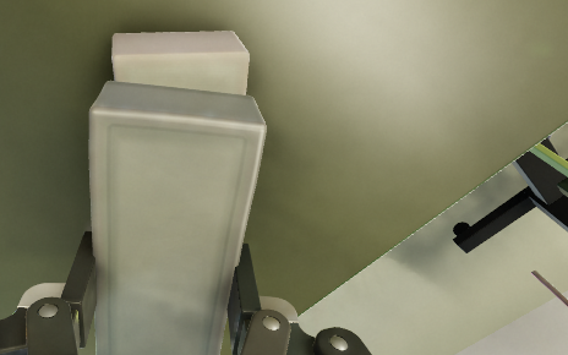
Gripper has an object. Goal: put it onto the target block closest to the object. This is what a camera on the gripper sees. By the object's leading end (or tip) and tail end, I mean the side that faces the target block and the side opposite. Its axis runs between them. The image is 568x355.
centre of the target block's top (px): (184, 196)
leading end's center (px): (167, 238)
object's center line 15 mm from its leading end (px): (166, 261)
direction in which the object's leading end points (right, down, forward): [-0.04, -0.56, 0.83]
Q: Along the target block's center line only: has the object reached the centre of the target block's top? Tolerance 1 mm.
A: no
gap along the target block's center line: 19.2 mm
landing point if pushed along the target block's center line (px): (163, 209)
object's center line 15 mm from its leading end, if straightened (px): (171, 263)
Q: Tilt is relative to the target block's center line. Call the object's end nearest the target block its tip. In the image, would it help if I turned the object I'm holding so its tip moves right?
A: No
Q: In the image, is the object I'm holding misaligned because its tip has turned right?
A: Yes
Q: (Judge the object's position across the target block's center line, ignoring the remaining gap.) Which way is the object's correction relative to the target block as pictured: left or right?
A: Right
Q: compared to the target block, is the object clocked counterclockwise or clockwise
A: clockwise
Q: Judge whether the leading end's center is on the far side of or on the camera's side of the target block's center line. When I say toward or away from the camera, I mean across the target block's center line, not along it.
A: far side
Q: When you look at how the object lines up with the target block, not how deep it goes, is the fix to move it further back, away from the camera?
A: No
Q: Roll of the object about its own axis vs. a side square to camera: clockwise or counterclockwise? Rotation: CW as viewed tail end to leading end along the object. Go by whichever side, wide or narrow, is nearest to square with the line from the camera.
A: clockwise
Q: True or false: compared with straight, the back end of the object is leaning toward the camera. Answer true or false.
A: true
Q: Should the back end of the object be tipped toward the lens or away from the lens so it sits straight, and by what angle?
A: Away from the lens, 7°
